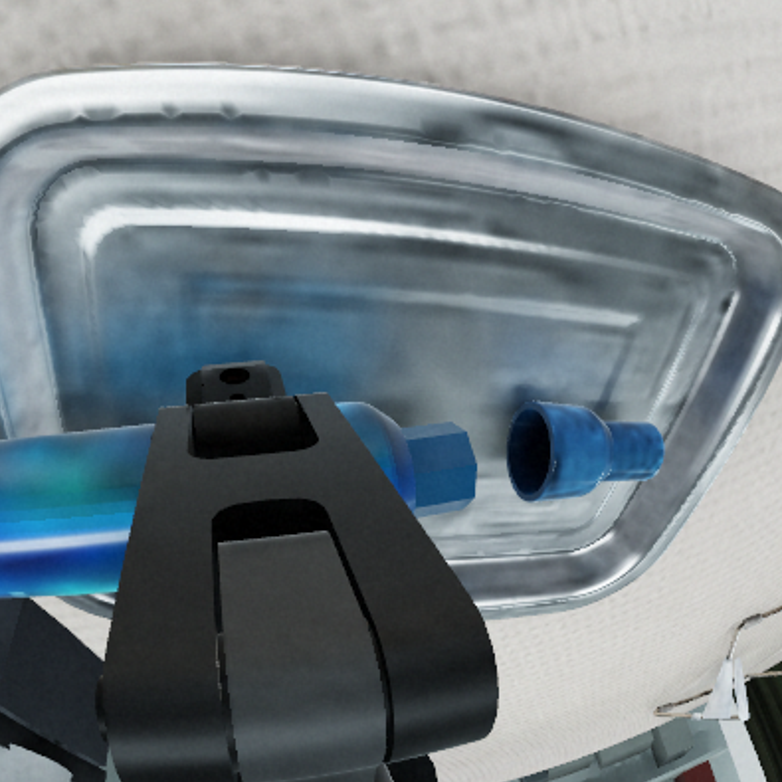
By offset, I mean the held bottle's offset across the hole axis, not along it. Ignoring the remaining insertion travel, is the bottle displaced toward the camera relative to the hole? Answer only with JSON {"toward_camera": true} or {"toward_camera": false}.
{"toward_camera": true}
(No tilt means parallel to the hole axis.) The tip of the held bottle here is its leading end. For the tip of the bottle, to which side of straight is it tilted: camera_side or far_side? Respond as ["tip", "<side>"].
["tip", "far_side"]
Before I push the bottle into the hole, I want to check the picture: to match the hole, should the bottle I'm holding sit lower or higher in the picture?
higher
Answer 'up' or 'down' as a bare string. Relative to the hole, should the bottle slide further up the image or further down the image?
up
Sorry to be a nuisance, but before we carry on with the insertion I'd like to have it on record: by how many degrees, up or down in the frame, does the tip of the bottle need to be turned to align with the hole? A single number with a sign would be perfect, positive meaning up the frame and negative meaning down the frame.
-9°
